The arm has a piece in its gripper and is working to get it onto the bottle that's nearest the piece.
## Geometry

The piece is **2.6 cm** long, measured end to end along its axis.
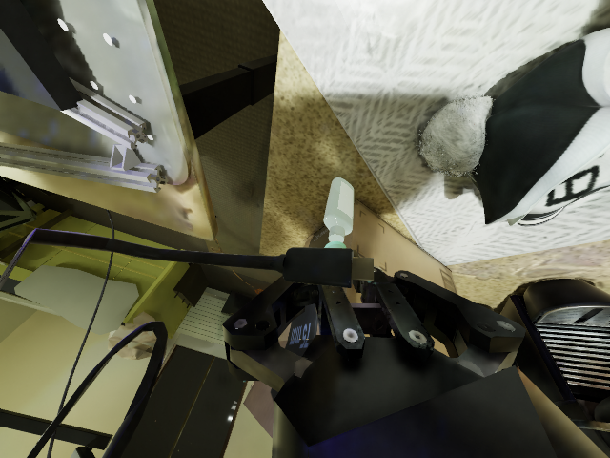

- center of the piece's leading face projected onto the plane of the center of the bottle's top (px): [337, 232]
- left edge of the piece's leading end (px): [323, 249]
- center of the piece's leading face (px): [334, 249]
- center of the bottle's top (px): [336, 239]
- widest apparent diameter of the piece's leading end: 23 px
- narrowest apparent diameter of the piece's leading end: 17 px

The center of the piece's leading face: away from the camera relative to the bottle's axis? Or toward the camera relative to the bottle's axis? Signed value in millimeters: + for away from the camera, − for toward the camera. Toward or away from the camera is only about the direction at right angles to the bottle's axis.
-12.0
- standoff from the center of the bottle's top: 23.2 mm

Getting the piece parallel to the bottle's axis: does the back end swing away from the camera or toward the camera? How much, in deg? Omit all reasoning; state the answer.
away, 14 deg
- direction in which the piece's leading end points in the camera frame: [0.00, -0.57, 0.82]

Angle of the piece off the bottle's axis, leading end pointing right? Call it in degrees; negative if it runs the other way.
-13
